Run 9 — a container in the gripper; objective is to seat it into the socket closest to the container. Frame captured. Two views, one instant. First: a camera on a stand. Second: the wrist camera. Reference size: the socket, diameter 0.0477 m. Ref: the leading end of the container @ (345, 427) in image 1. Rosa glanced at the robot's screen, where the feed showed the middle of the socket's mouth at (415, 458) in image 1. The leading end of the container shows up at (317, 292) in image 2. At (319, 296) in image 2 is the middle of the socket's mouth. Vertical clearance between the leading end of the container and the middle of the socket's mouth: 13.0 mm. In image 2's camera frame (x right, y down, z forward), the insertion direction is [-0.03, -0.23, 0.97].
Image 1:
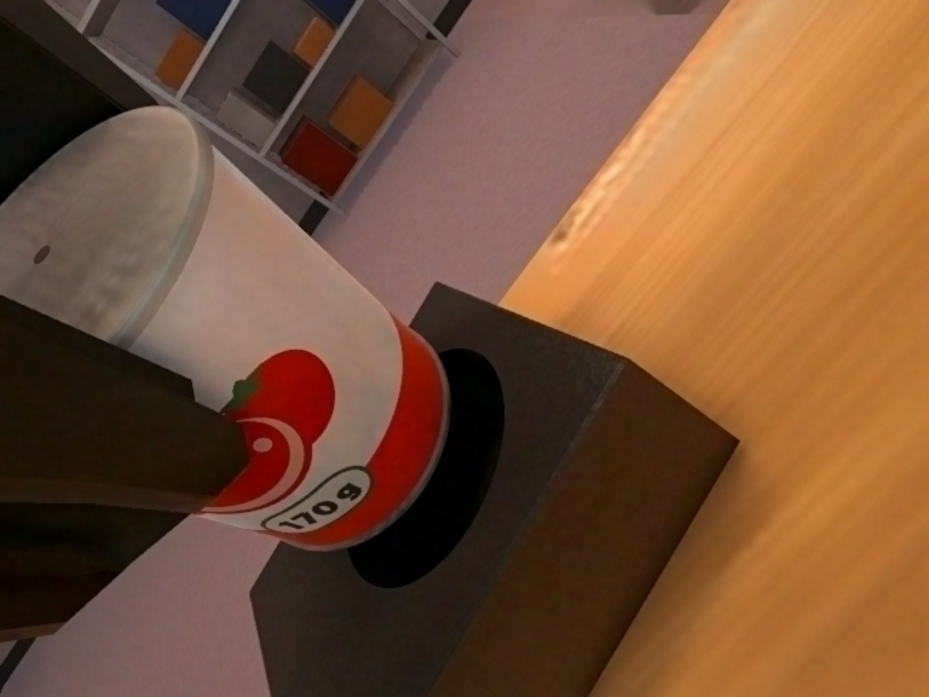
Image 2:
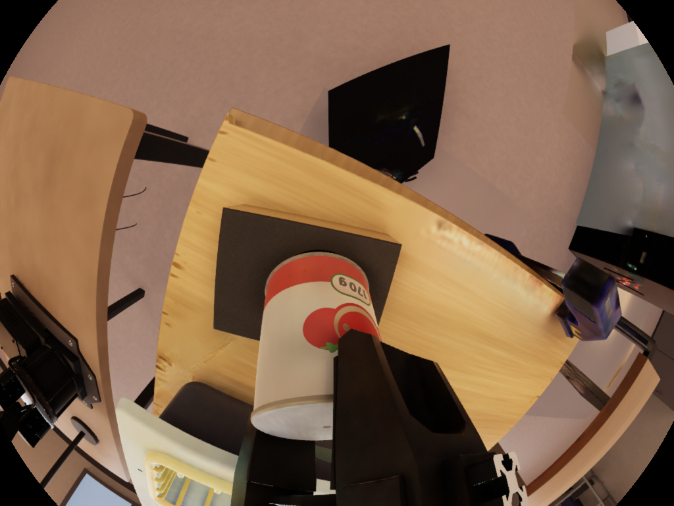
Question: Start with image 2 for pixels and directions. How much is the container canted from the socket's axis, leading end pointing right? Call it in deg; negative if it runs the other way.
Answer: -7
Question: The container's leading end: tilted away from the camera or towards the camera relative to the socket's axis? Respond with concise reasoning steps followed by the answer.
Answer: If it were straight, the container would be seen about 22° from end-on
It's seen about 46° from end-on
Its tail end leans 46 - 22 = 24° away from the camera, so its leading end points towards the camera
Answer: towards
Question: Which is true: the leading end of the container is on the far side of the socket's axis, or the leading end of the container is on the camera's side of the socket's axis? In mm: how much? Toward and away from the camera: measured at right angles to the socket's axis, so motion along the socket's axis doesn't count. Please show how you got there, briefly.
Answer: Image 2: leading end at (317, 292), socket at (319, 296)
Image 1: leading end at (345, 427), socket at (415, 458)
Let g be the gap along the axis, d the offset away from image 2's camera, and s the offset to the right in image 2
s ≈ -1.1 mm
In image 2 it looks -1.5 mm out along the axis: 0.39 g + 0.92 d + 0.01 s = -1.5
In image 1 it looks 14.9 mm out along the axis: 0.85 g - 0.52 d - 0.08 s = 14.9
Solving: g = 13.1 mm, d = -7.2 mm
Answer: camera's side, 7.2 mm
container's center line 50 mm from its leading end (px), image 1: (111, 294)
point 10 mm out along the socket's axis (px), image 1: (374, 440)
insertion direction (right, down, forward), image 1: [0.73, 0.44, 0.52]
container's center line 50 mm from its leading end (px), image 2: (324, 402)
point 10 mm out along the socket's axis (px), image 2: (318, 304)
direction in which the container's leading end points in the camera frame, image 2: [-0.09, -0.60, 0.80]
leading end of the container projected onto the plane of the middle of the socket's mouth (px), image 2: (318, 282)
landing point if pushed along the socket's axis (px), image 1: (398, 451)
